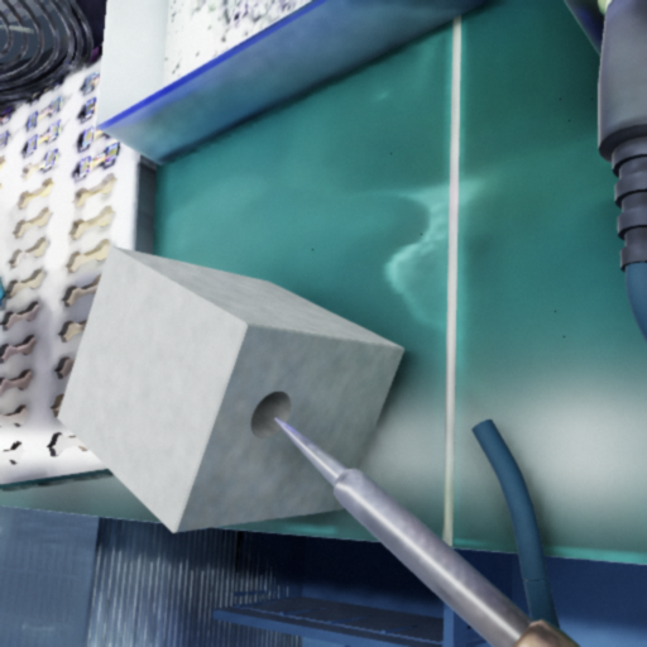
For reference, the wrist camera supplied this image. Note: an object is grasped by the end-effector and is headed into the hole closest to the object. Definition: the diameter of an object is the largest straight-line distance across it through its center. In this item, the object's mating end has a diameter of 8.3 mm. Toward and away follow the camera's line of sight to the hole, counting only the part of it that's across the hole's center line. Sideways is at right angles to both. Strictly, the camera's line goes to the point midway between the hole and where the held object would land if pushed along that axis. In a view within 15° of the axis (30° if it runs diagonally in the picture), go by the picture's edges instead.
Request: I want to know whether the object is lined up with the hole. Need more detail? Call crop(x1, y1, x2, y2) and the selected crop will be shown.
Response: crop(230, 350, 360, 480)
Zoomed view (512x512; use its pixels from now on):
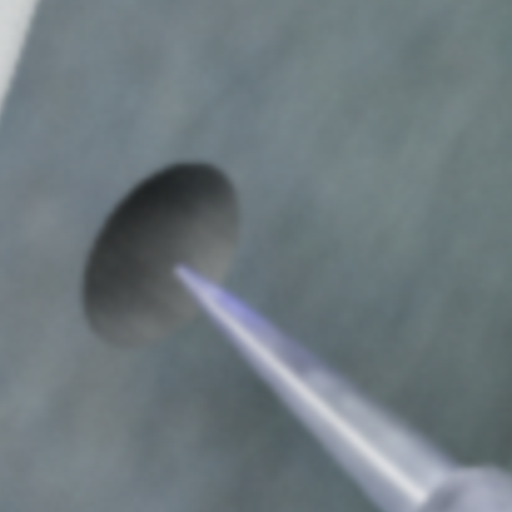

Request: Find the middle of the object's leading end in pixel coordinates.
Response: [179, 268]

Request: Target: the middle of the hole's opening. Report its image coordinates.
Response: [163, 255]

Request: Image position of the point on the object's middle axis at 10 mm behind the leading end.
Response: [299, 377]

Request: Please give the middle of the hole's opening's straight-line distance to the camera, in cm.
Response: 15.9 cm

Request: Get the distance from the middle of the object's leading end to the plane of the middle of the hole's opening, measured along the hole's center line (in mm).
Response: 1.3

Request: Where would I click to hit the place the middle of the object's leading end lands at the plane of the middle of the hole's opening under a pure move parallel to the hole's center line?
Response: [164, 258]

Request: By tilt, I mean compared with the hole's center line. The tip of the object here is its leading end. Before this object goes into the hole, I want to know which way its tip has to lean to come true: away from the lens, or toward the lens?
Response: Away from the lens

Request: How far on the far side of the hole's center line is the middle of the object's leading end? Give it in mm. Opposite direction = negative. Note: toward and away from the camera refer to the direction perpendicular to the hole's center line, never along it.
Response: 0.2
